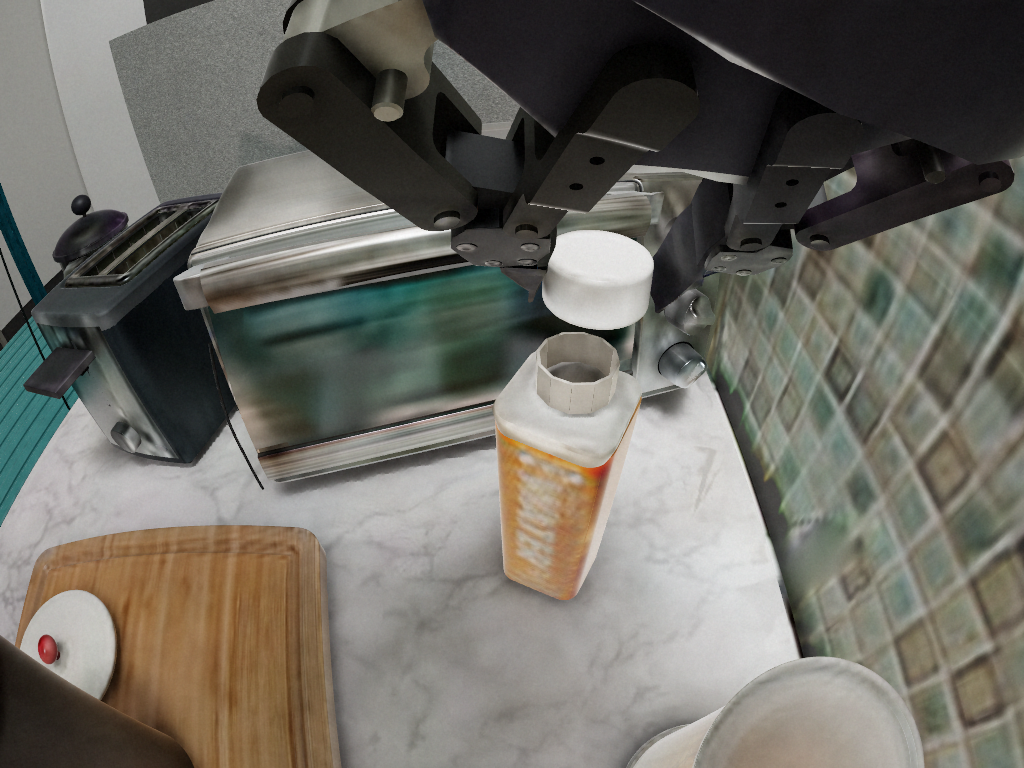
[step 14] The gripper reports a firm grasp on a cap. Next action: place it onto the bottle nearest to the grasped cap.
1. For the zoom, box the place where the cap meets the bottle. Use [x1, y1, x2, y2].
[470, 230, 710, 470]
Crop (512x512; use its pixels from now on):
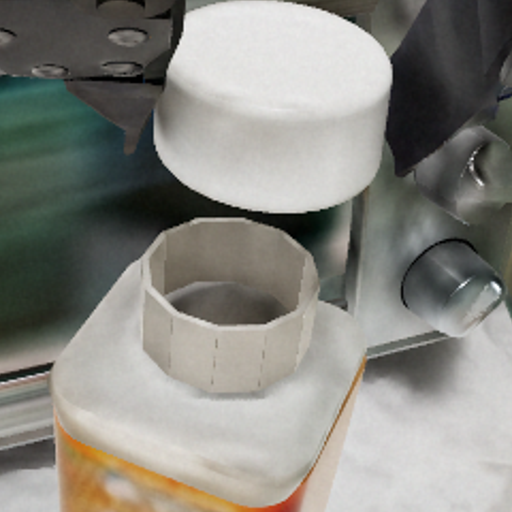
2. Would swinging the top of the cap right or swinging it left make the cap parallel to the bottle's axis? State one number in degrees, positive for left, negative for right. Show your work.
Lower end at x=267, y=147
20 mm back along its center line: x=278, y=52
If it were straight, that would be at x=277, y=52
The difference has a component of 1.2 px right
At about 5.73 px/mm, that's 1.2 / 5.73 = 0.2 mm
Its top leans asin(0.2 / 20) = 1° that way, so its lower end points left
Answer: 1
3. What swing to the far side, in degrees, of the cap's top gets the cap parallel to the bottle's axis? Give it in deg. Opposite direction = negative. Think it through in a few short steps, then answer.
Lower end at x=267, y=147
20 mm back along its center line: x=278, y=52
If it were straight, that would be at x=277, y=52
The difference has a component of 0.4 px to the near side
At about 2.62 px/mm, that's 0.4 / 2.62 = 0.2 mm
Its top leans asin(0.2 / 20) = 1° that way, so its lower end points to the far side
Answer: 1
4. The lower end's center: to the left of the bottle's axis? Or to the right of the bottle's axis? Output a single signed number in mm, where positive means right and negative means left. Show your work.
Lower end at x=267, y=147, bottle at x=230, y=271
Gap along the axis ≈ 31.9 mm
Pushed straight on, it lands at x=251, y=279
Its miss has a component of 21.7 px right
Scale that way ≈ 4.9 px/mm
Offset = 21.7 / 4.9 = 4.4 mm
Answer: 4.4
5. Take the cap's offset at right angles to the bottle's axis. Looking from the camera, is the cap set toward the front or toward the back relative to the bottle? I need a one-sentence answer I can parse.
It is set toward the front.
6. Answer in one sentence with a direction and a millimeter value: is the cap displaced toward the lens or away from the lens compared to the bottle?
It is displaced 1.9 mm toward the lens.
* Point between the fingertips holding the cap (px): x=265, y=113
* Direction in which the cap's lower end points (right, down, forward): [0.00, 0.73, 0.69]
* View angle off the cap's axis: 57 deg
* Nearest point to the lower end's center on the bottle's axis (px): x=244, y=139
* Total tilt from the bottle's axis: 1 deg
